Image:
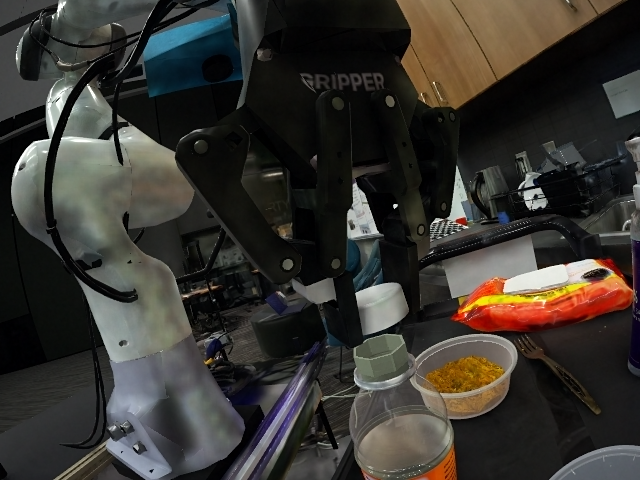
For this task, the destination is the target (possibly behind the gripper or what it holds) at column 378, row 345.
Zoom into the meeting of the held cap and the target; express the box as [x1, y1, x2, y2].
[330, 250, 440, 360]
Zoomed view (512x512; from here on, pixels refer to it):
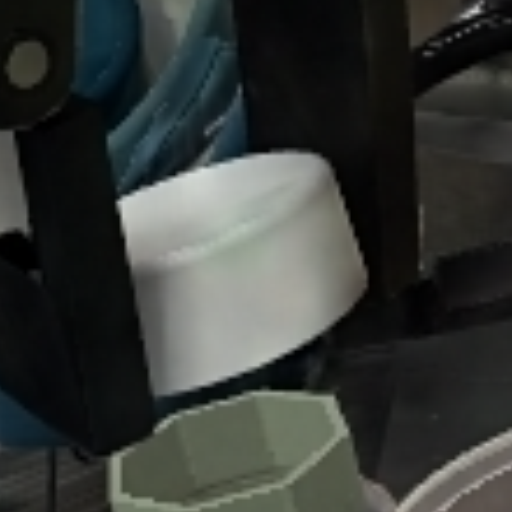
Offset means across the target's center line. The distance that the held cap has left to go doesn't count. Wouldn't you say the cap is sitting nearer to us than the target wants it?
Yes
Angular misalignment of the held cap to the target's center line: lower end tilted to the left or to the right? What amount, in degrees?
4° right
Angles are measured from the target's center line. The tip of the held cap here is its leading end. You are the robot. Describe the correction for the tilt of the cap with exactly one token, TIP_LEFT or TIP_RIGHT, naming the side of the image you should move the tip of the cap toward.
TIP_LEFT
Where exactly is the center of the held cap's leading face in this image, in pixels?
x=214, y=325
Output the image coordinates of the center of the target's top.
x=225, y=446
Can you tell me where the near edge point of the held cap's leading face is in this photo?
x=230, y=379
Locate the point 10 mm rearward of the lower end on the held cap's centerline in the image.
x=184, y=242
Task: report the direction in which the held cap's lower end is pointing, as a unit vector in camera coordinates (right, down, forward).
[0.35, 0.93, -0.01]
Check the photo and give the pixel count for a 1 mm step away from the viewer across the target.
3.6
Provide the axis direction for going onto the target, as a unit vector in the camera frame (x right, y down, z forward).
[0.29, 0.96, 0.02]
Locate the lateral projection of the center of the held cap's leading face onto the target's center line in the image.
x=192, y=324
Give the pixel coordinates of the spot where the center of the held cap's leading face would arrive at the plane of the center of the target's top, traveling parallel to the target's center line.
x=247, y=450
